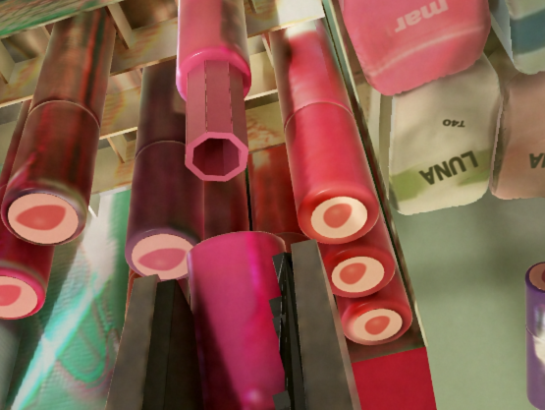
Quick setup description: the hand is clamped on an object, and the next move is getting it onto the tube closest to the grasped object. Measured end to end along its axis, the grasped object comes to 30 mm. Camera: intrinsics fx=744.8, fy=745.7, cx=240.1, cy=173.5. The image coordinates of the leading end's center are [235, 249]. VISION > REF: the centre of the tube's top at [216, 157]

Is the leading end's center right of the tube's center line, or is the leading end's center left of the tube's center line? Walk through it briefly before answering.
Leading end at [235, 249], tube at [216, 157]
Gap along the axis ≈ 25.0 mm
Pushed straight on, it lands at [229, 157]
Its miss has a component of 13.4 px right
Scale that way ≈ 5.11 px/mm
Offset = 13.4 / 5.11 = 2.6 mm
Final answer: right
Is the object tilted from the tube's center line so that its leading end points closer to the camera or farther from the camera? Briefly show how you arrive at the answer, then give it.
If it were straight, the object would be seen about 46° from end-on
It's seen about 69° from end-on
Its tail end leans 69 - 46 = 23° farther from the camera, so its leading end points closer to the camera
Final answer: closer
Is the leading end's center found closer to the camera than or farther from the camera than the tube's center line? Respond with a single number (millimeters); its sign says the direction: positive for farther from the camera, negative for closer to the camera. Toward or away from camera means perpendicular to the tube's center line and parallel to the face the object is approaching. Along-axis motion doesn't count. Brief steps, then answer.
Leading end at [235, 249], tube at [216, 157]
Gap along the axis ≈ 25.0 mm
Pushed straight on, it lands at [229, 157]
Its miss has a component of 1.1 px farther from the camera
Scale that way ≈ 3.99 px/mm
Offset = 1.1 / 3.99 = 0.3 mm
Final answer: +0.3
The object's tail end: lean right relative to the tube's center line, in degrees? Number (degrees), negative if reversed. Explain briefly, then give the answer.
Leading end at [235, 249]
20 mm back along its center line: [252, 367]
If it were straight, that would be at [241, 346]
The difference has a component of 11.5 px right
At about 6.49 px/mm, that's 11.5 / 6.49 = 1.8 mm
Its tail end leans asin(1.8 / 20) = 5° that way, so its leading end points left
Final answer: +5
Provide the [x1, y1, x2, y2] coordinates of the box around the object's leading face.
[185, 229, 284, 267]
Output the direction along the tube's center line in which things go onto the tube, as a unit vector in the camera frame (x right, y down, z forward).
[-0.05, -0.64, 0.77]
